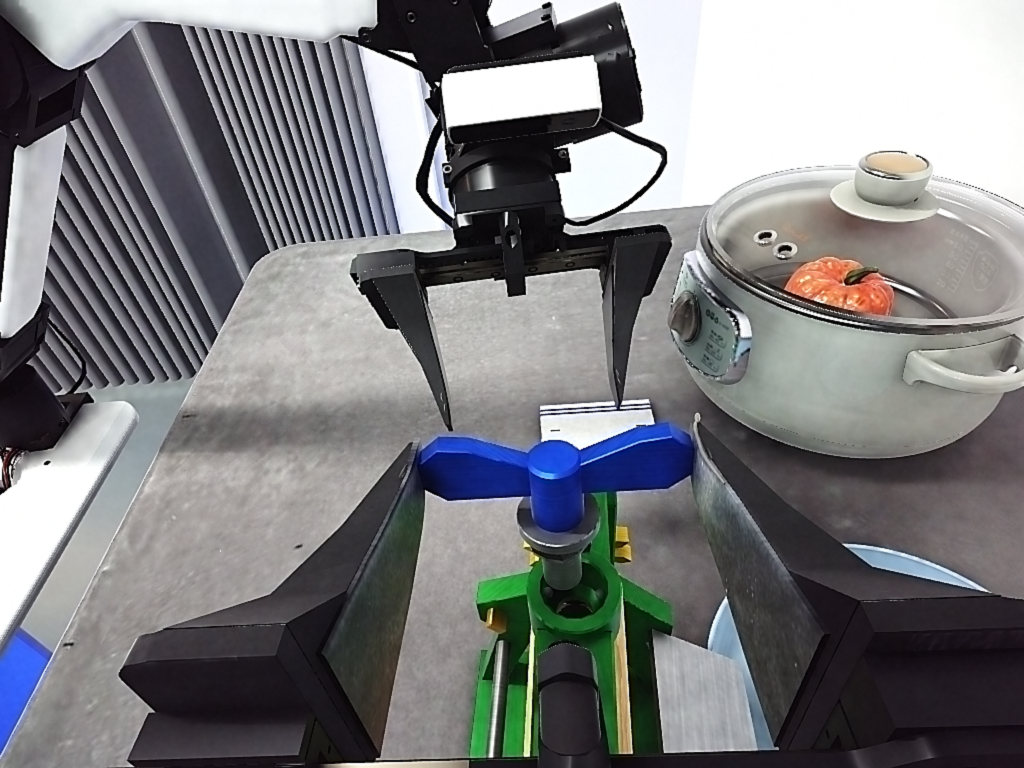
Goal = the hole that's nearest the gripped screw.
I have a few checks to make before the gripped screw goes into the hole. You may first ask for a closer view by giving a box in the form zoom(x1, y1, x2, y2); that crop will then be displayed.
zoom(480, 480, 660, 660)
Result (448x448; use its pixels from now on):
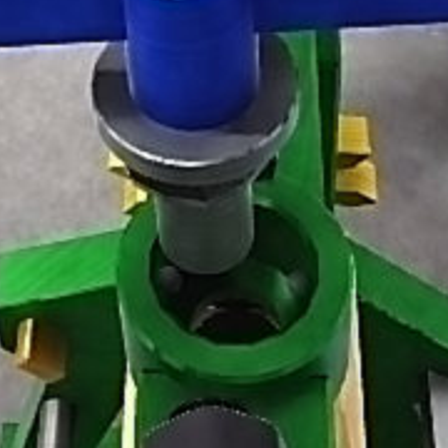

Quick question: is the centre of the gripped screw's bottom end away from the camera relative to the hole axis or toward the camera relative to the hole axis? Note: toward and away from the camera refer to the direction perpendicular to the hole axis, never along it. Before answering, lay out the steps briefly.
Leading end at (206, 240), hole at (233, 265)
Gap along the axis ≈ 1.3 mm
Pushed straight in, it lands at (206, 245)
Its miss has a component of 20.1 px away from the camera
Scale that way ≈ 7.19 px/mm
Offset = 20.1 / 7.19 = 2.8 mm
So: away

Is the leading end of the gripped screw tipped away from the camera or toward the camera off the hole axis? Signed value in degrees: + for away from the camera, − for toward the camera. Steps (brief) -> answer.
If it were straight, the gripped screw would be seen about 30° from end-on
It's seen about 36° from end-on
Its top leans 36 - 30 = 6° away from the camera, so its leading end points toward the camera
So: -6

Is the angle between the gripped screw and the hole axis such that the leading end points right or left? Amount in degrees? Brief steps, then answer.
Leading end at (206, 240)
30 mm back along its center line: (194, 81)
If it were straight, that would be at (199, 100)
The difference has a component of 4.6 px left
At about 8.74 px/mm, that's 4.6 / 8.74 = 0.5 mm
Its top leans asin(0.5 / 30) = 1° that way, so its leading end points right
So: right, 1 degree

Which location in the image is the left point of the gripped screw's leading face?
(159, 241)

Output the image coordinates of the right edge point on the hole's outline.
(314, 264)

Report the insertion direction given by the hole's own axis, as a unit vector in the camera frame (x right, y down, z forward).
[0.08, 0.74, 0.66]

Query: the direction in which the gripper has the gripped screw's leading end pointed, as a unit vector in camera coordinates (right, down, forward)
[0.10, 0.80, 0.59]

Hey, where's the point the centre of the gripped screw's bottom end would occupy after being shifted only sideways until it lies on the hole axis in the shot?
(232, 260)

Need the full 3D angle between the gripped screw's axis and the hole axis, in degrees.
5 degrees
